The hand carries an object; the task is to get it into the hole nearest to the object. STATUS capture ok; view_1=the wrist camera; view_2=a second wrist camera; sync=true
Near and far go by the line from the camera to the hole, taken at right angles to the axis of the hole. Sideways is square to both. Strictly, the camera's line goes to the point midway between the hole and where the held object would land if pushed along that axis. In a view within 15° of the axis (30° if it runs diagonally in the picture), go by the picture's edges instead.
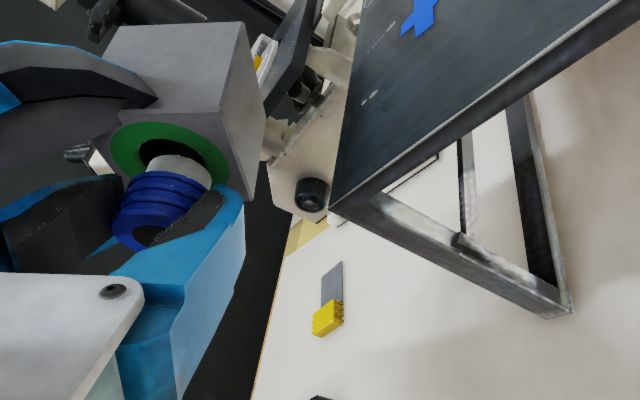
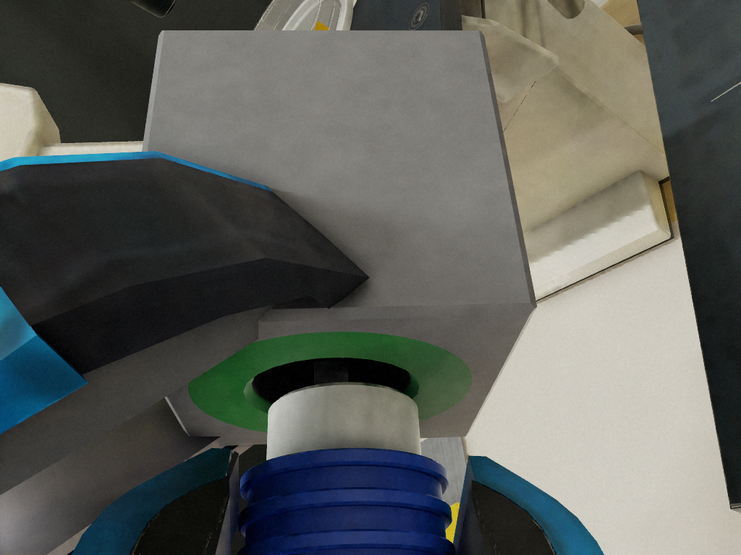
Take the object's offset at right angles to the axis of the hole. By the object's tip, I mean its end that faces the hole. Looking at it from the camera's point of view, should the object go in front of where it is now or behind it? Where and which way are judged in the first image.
front

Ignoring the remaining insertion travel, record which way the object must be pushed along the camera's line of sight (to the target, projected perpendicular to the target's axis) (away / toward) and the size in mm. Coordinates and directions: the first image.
Toward, 5.0 mm

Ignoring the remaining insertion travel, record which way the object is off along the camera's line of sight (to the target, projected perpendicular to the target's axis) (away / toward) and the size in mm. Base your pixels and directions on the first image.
Away, 5.0 mm

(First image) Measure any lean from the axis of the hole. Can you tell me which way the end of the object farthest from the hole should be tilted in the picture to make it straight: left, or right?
Right

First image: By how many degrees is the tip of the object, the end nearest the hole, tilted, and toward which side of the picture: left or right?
2° to the right

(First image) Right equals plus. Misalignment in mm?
5.8 mm

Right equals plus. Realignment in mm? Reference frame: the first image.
-5.8 mm

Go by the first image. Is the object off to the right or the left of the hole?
It's off to the right.
